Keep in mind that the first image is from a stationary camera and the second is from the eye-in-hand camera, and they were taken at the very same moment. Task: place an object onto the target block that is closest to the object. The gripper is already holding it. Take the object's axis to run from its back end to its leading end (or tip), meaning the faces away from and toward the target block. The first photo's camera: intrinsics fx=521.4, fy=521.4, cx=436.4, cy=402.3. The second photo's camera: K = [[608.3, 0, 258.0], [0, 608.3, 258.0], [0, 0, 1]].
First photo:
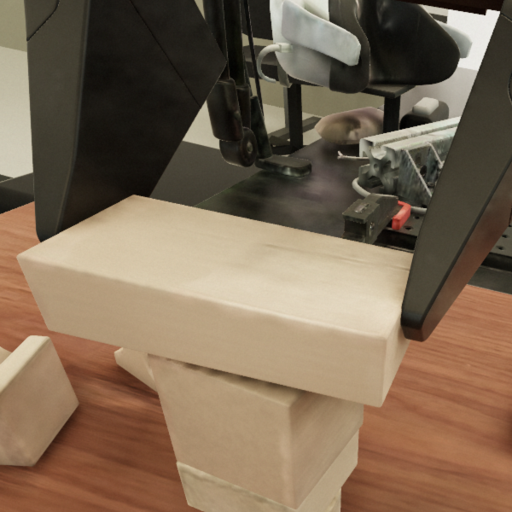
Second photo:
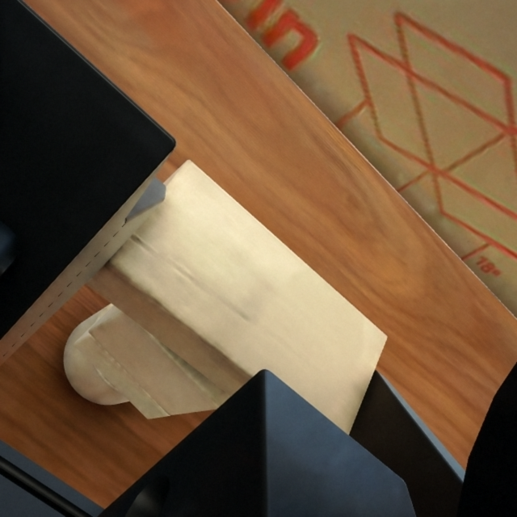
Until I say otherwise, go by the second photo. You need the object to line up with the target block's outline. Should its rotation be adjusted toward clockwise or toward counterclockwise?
It should be adjusted toward clockwise.
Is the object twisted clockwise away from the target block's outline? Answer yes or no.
No
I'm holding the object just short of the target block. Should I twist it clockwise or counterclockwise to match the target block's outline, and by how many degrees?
Clockwise, 8 degrees.
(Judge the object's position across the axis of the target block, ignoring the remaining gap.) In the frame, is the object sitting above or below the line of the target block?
Below
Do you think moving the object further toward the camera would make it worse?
No
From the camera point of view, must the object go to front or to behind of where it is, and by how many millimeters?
To front, 1.8 mm
